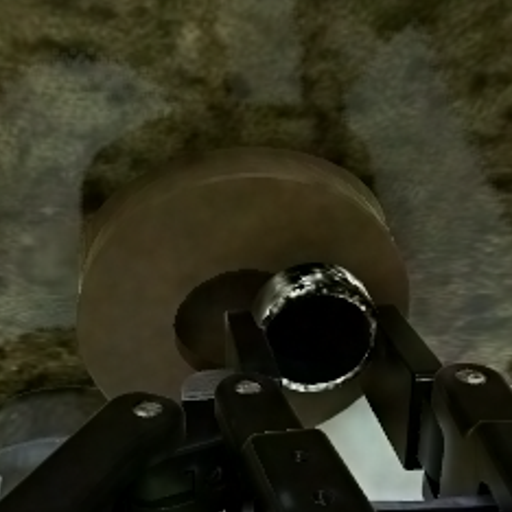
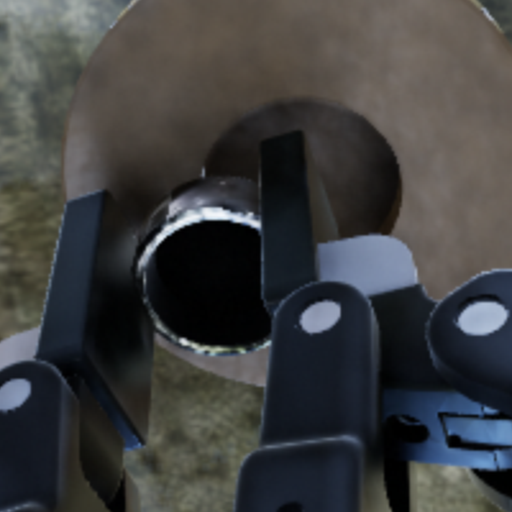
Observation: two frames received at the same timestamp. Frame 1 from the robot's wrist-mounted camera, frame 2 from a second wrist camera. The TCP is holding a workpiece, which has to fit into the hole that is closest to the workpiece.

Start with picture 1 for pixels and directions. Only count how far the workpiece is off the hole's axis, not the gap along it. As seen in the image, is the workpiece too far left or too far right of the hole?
Too far right
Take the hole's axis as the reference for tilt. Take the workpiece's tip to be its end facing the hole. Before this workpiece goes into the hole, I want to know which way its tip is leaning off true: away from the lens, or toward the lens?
Away from the lens
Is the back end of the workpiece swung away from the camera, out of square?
No
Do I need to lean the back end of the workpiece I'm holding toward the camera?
No.
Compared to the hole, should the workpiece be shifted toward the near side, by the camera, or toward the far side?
Toward the far side, 1 mm.
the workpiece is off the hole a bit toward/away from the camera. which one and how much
toward, 1 mm
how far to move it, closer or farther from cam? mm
farther, 1 mm
